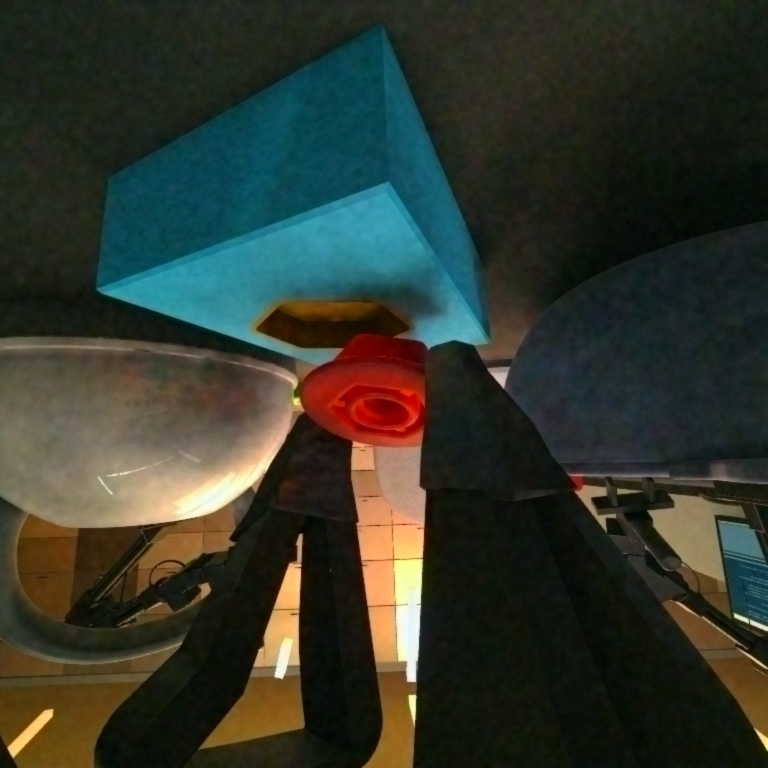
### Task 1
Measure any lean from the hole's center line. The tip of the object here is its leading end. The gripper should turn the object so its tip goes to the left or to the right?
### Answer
So the tip goes to the left.
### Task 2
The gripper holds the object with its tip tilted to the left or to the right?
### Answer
The tip is tilted to the right.
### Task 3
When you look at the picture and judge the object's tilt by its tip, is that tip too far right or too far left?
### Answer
The tip is too far right.
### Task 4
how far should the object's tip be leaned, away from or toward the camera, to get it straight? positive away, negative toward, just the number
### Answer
-23°
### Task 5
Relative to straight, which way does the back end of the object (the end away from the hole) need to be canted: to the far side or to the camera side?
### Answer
Far side
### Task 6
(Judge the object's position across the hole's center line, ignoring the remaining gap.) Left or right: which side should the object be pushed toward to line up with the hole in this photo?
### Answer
left
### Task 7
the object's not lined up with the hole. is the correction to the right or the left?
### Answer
to the left
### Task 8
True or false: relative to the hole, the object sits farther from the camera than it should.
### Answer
True
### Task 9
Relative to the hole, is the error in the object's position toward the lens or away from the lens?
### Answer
Away from the lens
